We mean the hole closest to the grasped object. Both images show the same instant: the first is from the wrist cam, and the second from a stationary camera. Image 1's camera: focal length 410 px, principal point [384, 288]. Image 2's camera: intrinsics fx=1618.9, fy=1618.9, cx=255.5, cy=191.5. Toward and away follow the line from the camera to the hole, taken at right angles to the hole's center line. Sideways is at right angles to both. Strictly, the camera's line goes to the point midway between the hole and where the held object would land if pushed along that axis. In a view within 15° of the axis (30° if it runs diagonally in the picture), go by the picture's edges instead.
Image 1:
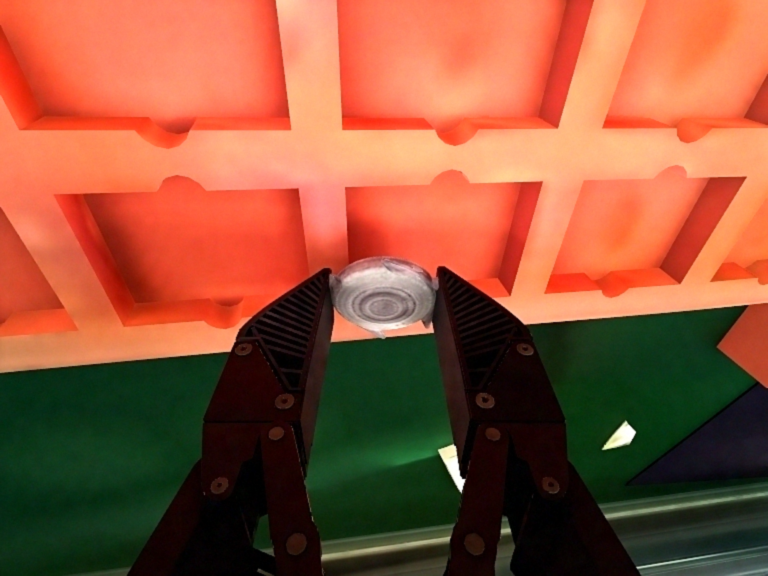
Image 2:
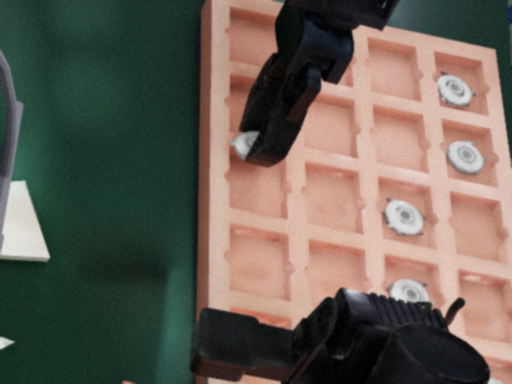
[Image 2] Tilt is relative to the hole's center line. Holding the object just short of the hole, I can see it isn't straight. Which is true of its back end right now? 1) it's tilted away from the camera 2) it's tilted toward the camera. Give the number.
1
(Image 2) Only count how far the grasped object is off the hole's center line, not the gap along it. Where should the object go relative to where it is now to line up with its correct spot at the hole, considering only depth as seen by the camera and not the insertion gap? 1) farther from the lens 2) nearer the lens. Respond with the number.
2
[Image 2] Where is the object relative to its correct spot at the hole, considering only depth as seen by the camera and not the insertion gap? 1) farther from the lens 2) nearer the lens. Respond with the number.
1
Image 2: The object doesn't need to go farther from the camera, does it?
No, it doesn't.
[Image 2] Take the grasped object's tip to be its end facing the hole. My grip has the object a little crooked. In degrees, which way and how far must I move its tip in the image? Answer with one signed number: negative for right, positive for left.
18°
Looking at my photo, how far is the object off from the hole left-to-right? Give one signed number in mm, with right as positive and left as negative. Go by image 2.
-19 mm
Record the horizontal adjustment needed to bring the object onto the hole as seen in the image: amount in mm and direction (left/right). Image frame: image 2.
19 mm right
